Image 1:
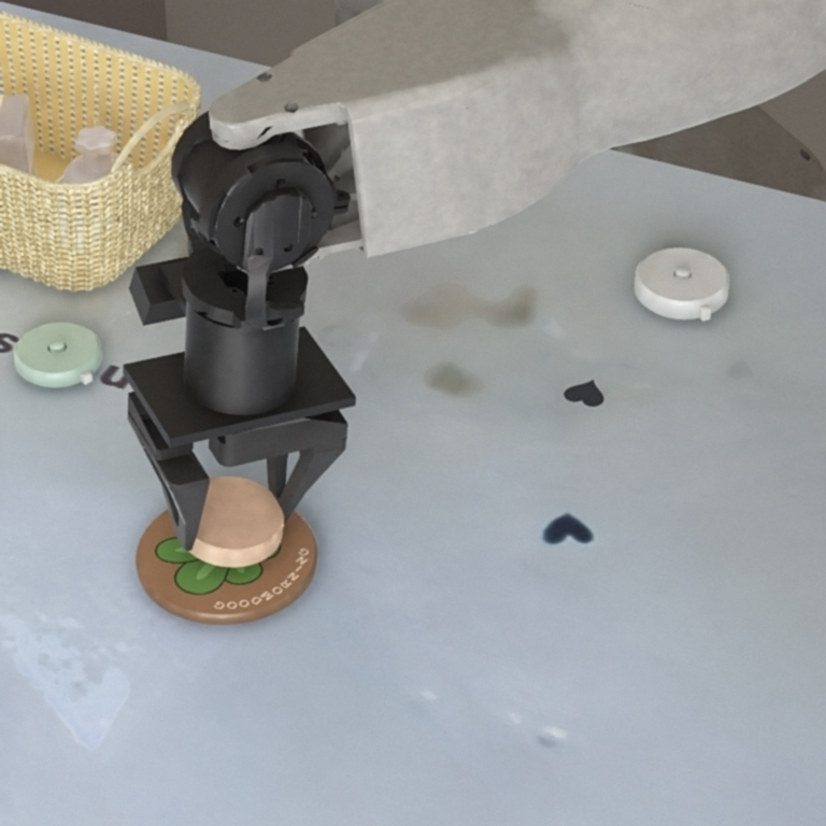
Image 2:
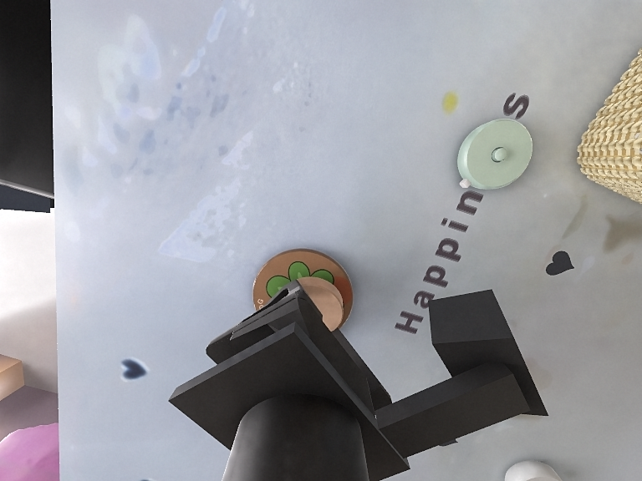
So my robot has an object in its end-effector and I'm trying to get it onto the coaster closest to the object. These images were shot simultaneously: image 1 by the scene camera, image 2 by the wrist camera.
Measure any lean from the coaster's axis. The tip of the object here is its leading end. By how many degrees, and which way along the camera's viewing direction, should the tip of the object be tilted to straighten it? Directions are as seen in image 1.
2.6° toward the camera
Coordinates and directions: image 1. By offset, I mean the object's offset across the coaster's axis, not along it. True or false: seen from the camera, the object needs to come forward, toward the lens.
True
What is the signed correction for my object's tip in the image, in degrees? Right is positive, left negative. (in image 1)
6.3°
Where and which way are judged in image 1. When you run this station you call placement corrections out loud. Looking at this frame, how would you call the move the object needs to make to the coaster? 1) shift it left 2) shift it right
1
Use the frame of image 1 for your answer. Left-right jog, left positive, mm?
2.3 mm
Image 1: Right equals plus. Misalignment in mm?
2.3 mm
